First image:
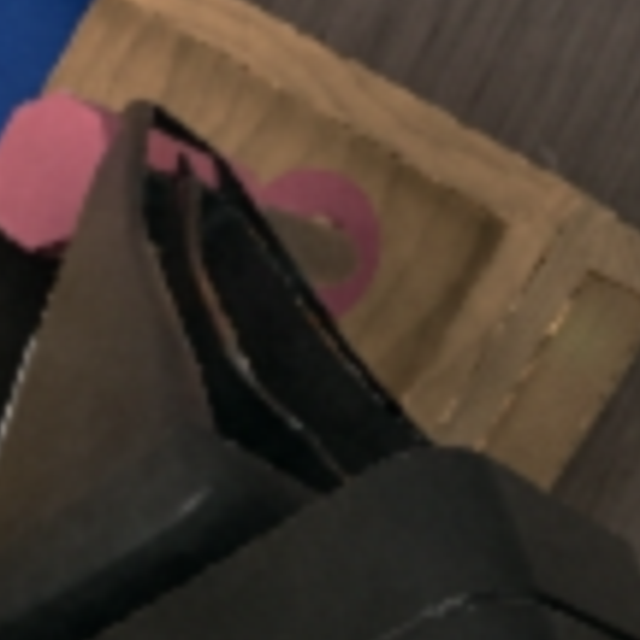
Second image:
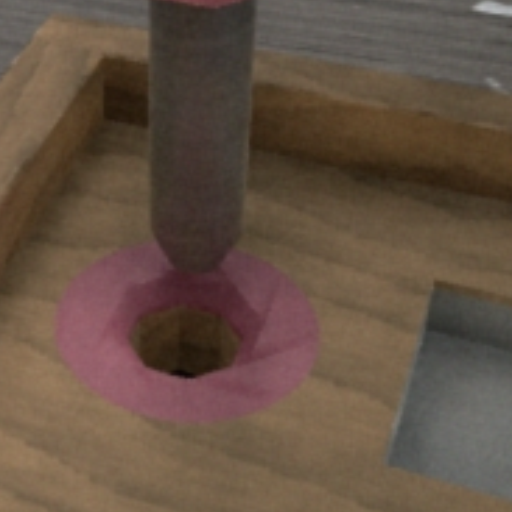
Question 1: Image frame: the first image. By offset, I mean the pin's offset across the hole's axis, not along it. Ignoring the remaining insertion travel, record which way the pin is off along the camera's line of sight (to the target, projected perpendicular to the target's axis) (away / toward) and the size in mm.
Toward, 6.9 mm
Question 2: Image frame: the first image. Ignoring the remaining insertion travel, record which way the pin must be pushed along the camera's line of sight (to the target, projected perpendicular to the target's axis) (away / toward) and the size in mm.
Away, 6.9 mm
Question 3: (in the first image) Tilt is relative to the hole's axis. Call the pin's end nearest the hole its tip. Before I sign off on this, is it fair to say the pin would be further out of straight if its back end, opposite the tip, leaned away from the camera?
Yes
